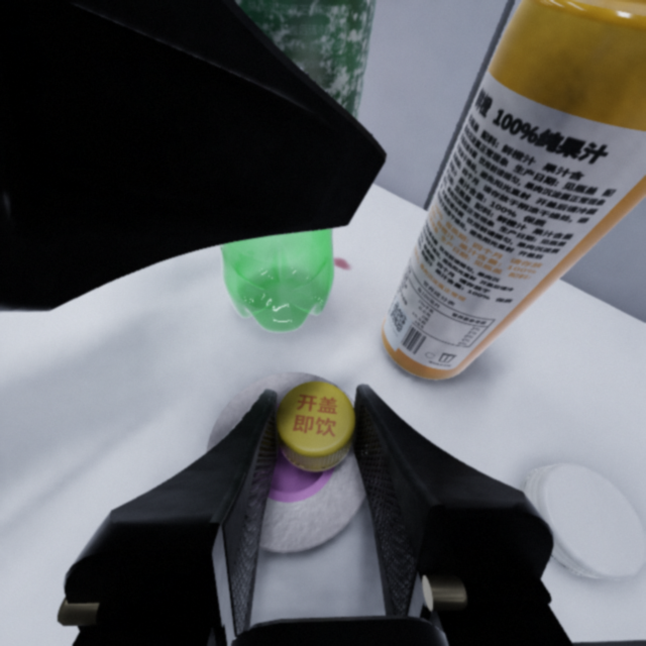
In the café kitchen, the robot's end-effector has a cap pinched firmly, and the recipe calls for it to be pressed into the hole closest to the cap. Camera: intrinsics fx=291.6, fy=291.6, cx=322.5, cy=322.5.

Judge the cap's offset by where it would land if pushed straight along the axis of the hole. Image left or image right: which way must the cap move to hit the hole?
Image left
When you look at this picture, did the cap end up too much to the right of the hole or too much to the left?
right
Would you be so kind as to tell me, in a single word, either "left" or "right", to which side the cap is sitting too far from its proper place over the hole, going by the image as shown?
right
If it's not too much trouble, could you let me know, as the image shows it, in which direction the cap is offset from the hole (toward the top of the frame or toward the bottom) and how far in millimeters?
Toward the top of the frame, 5 mm
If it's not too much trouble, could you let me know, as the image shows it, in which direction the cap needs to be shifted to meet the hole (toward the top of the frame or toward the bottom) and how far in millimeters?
Toward the bottom of the frame, 5 mm
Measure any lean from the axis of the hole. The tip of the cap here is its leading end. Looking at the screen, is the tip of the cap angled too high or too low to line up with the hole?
Too low
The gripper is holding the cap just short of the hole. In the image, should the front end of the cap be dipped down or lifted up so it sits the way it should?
up
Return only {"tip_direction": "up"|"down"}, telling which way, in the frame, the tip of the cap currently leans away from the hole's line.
{"tip_direction": "down"}
